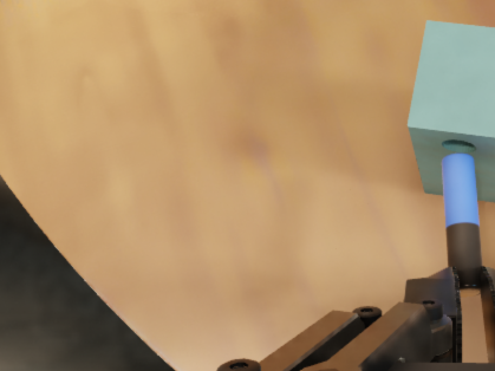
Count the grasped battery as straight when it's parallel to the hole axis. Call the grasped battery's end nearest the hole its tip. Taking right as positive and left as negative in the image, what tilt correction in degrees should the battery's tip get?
12°

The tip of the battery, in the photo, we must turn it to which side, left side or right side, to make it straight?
right

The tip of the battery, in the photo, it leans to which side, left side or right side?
left

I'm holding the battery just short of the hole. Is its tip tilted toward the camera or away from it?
Away from the camera.

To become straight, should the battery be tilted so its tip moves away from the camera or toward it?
It should be tilted so its tip moves toward the camera.
